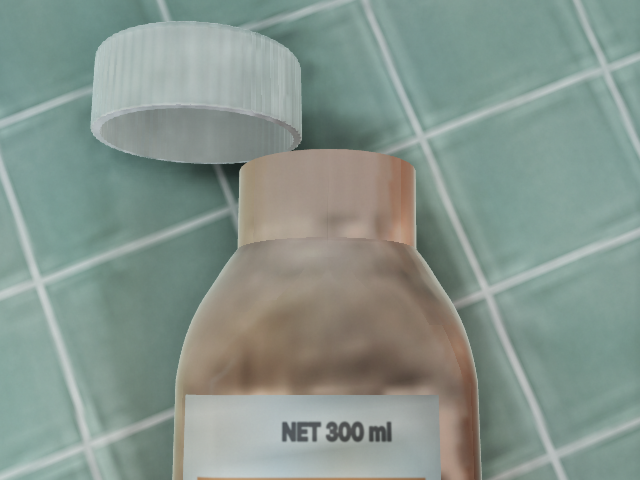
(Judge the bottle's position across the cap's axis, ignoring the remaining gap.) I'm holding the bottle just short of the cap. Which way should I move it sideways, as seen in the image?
Left.
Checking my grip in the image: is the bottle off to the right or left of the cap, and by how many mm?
Right, 25.5 mm
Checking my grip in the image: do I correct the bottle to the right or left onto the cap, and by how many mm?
Left, 25.5 mm
